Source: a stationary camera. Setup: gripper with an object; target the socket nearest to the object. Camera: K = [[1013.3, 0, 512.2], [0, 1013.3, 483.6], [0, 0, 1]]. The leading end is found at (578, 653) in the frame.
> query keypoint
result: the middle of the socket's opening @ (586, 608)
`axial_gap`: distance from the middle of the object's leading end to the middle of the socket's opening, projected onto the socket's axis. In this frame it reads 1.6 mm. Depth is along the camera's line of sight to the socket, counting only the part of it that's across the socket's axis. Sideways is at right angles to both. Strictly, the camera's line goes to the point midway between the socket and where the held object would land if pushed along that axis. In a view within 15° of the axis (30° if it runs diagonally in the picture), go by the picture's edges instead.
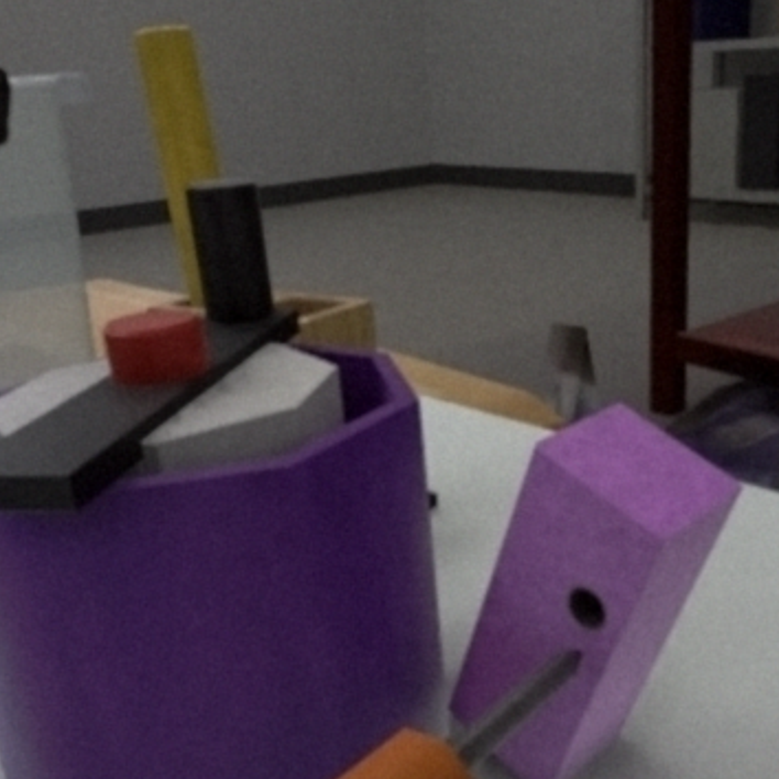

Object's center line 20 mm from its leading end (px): (521, 703)
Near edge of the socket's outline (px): (598, 599)
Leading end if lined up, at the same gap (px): (581, 612)
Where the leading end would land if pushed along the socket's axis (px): (584, 649)

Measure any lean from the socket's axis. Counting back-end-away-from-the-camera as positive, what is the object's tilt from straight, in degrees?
-11 degrees

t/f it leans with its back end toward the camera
true

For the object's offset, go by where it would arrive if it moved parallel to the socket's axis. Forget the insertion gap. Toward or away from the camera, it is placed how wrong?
Too far away from the camera

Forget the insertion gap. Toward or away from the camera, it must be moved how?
Toward the camera
